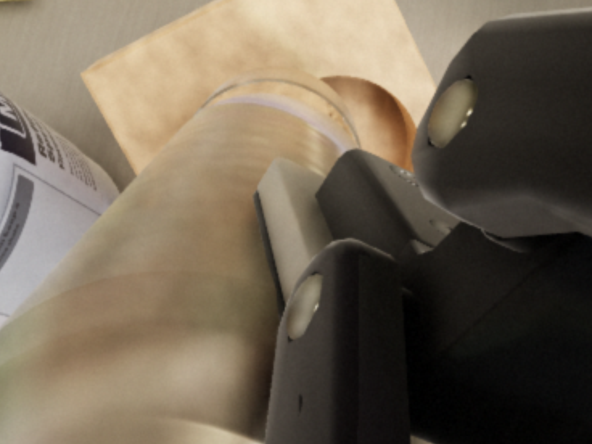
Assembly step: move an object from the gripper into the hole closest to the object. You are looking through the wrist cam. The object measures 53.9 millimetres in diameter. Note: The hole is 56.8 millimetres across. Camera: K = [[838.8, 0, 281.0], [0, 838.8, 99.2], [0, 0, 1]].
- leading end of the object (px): [275, 148]
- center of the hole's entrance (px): [338, 158]
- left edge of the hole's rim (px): [254, 159]
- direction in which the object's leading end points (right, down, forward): [0.04, -0.14, 0.99]
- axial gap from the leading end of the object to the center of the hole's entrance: 10.5 mm
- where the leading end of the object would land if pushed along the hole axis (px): [273, 141]

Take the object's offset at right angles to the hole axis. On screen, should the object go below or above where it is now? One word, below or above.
below

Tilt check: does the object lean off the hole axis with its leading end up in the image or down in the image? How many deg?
down, 1°
